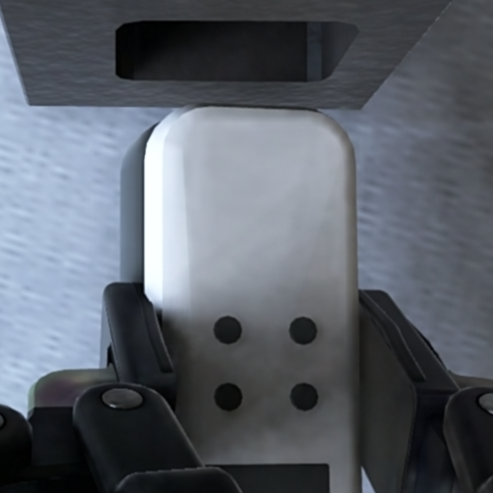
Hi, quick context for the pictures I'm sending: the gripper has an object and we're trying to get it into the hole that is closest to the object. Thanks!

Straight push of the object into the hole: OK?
Not yet. Tilt the object's back end 5 deg nearer to the camera, pivoting on its leading end. Turn it 13 deg anticlockwise, as seen from its back end. Move the object 0.6 mm to the left and 16.3 mm nearer to the camera. Then slide it straight in.

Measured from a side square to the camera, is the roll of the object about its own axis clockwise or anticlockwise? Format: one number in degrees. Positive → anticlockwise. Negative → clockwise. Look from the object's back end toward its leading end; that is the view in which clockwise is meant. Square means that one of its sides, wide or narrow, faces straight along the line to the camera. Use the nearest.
-20

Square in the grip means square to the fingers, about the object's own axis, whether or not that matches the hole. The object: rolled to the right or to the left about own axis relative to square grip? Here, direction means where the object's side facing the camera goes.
right

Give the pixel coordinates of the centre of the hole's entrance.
[228, 53]

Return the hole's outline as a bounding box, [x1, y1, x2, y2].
[114, 20, 366, 82]

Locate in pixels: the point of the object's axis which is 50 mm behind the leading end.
[235, 416]

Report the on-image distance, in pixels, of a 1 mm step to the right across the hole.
6.6

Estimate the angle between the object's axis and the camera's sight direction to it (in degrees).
79 deg

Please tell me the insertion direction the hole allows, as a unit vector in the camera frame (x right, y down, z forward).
[0.04, -0.99, 0.17]

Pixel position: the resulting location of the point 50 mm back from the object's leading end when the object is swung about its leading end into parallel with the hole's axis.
[231, 417]

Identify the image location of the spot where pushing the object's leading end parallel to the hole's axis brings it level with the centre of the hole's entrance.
[232, 85]
